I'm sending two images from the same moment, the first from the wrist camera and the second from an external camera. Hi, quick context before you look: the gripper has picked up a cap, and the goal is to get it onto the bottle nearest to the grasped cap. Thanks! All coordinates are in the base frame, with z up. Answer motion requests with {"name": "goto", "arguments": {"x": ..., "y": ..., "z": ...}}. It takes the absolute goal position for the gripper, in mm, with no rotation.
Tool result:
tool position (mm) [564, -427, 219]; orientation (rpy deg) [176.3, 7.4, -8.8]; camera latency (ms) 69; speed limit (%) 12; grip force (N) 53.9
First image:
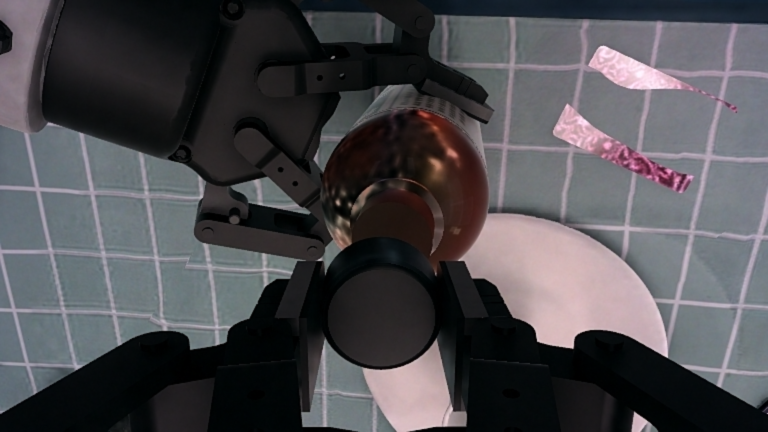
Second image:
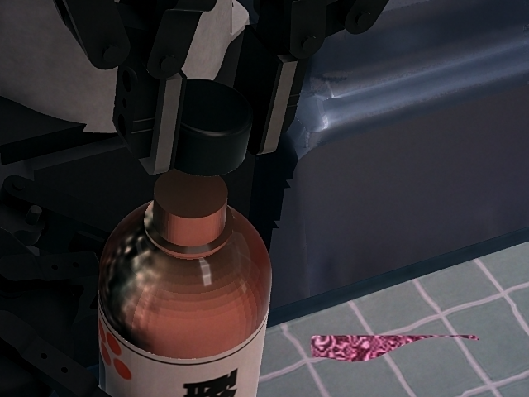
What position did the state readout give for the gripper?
[564, -427, 219]

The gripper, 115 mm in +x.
{"name": "goto", "arguments": {"x": 679, "y": -427, "z": 219}}
